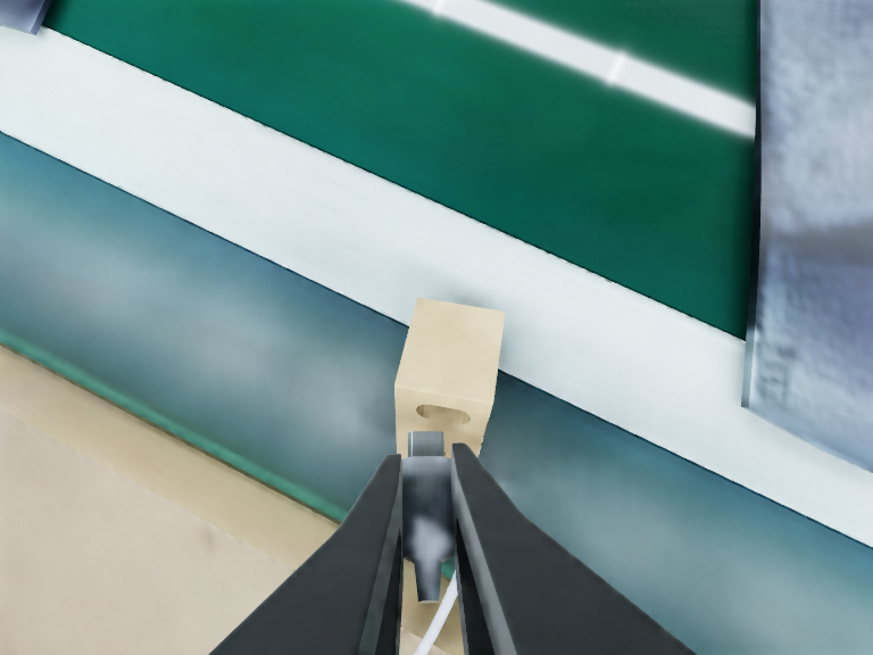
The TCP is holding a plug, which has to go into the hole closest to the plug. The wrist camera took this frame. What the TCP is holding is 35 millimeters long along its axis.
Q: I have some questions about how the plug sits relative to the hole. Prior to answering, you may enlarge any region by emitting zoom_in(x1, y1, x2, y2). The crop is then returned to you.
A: zoom_in(250, 360, 540, 650)
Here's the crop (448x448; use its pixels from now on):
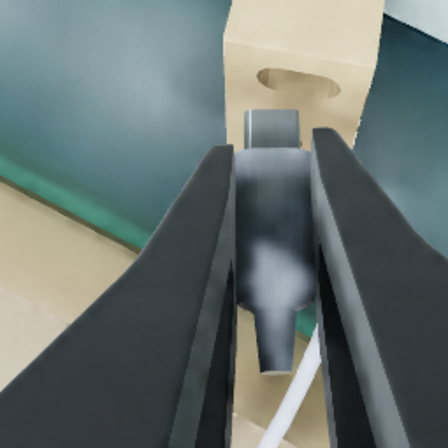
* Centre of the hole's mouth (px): [298, 83]
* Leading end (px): [271, 112]
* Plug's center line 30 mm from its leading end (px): [275, 333]
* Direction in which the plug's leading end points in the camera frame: [-0.03, -0.83, 0.56]
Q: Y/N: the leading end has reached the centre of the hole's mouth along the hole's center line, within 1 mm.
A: No
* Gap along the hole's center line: 0.006 m
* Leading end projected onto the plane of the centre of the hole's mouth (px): [278, 78]
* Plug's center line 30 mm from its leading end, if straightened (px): [227, 327]
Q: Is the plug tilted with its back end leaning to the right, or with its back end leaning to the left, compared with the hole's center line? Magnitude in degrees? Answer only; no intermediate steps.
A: Right, 12°
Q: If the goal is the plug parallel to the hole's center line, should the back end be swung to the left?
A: Yes
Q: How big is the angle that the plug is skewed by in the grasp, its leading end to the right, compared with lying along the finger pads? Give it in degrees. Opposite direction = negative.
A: 0
